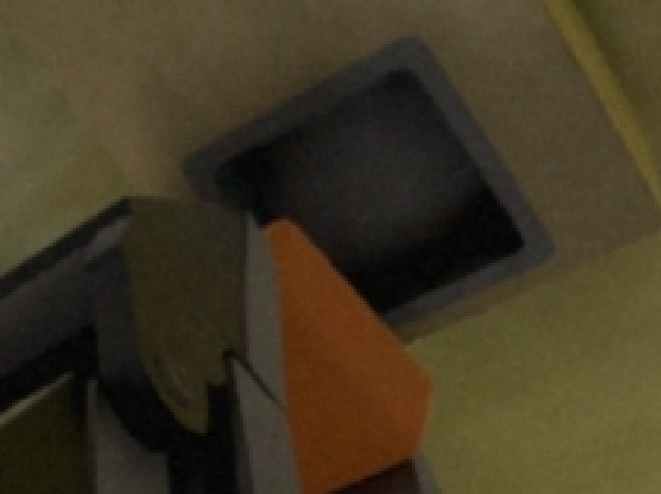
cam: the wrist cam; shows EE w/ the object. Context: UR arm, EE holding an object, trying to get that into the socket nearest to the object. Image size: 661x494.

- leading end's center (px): x=279, y=348
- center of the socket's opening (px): x=368, y=210
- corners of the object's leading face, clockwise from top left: x=124, y=314, x=289, y=209, x=441, y=380, x=271, y=462
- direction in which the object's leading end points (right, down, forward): [0.20, -0.47, 0.86]
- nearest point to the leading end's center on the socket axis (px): x=355, y=295
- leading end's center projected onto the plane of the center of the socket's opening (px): x=300, y=261

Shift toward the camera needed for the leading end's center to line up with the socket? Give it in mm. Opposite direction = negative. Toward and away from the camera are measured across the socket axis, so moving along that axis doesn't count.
11

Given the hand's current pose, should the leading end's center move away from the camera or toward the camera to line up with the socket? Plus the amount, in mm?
toward, 11 mm

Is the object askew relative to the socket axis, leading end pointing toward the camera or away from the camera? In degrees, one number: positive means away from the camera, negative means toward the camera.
0

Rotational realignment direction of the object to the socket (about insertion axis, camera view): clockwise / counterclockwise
clockwise
